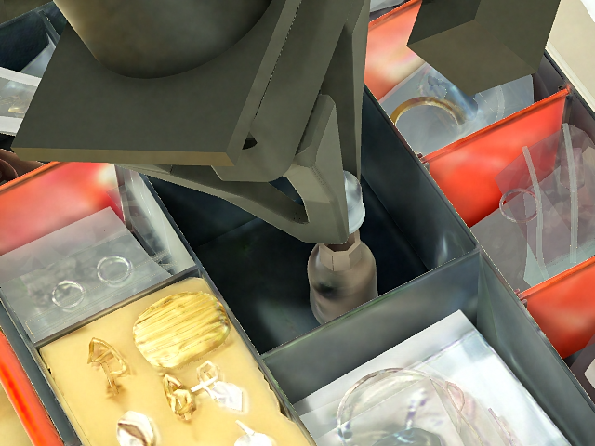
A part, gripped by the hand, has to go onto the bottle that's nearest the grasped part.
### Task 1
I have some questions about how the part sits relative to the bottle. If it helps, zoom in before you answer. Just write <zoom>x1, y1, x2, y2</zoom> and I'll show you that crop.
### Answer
<zoom>290, 160, 410, 280</zoom>
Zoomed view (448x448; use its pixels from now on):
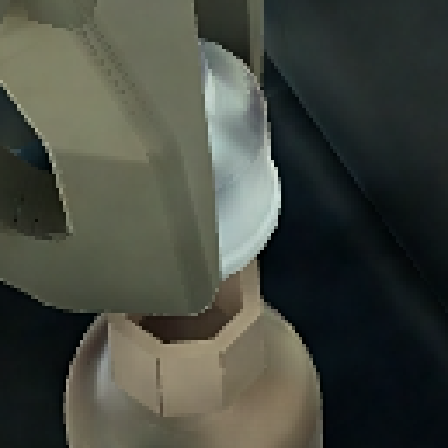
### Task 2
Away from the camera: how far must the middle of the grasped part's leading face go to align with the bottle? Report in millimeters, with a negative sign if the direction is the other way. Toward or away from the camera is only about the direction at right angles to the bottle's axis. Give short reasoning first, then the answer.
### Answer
Bottom at (171, 205), bottle at (183, 291)
Gap along the axis ≈ 2.2 mm
Pushed straight on, it lands at (172, 220)
Its miss has a component of 71.4 px further from the camera
Scale that way ≈ 10.68 px/mm
Offset = 71.4 / 10.68 = 6.7 mm
=> -6.7
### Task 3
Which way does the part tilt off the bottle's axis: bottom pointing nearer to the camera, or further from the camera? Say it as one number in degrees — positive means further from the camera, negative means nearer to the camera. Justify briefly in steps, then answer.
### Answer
If it were straight, the part would be seen about 34° from end-on
It's seen about 33° from end-on
Its top leans 34 - 33 = 1° nearer to the camera, so its bottom points further from the camera
=> 1
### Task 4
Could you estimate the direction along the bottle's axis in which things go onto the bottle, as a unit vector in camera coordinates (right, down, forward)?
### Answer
[0.05, 0.55, 0.83]
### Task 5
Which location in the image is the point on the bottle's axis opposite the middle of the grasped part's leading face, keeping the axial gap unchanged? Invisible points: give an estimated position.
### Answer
(182, 276)
